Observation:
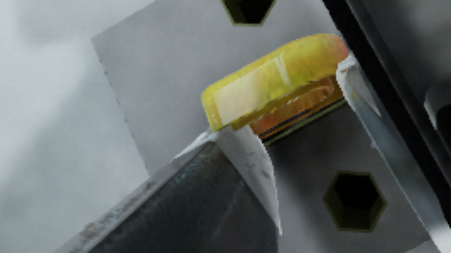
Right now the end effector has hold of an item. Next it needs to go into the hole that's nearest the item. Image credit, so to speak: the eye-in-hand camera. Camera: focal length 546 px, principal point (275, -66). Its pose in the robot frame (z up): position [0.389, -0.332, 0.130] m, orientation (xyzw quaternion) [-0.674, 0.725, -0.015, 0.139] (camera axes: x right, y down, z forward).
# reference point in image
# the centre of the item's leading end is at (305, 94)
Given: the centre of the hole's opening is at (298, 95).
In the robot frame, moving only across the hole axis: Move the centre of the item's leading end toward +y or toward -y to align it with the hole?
+y
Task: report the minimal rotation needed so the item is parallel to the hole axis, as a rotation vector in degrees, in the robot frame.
[9, -12, 0]
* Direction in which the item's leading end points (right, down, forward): [0.34, 0.38, 0.86]
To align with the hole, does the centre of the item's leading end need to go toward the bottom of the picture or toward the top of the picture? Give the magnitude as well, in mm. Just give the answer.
Down, 0.3 mm
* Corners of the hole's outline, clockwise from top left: (223, 106), (347, 35), (376, 84), (248, 156)
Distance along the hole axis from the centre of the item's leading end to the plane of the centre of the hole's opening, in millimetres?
Can't tell exactly when looking along the axis: probably 0 to 11 mm. A side view would settle it.
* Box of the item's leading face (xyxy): [245, 48, 370, 141]
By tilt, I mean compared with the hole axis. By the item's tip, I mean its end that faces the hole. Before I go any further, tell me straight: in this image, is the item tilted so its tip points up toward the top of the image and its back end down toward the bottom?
No
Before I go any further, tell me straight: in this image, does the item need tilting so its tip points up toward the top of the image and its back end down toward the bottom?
Yes
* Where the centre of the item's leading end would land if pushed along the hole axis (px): (306, 94)
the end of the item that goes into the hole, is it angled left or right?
right
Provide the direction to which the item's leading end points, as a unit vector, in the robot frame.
[-0.20, -0.16, -0.97]
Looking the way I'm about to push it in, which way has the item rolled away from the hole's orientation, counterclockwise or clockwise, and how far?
Clockwise, 2°.
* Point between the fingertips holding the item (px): (308, 110)
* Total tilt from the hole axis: 15°
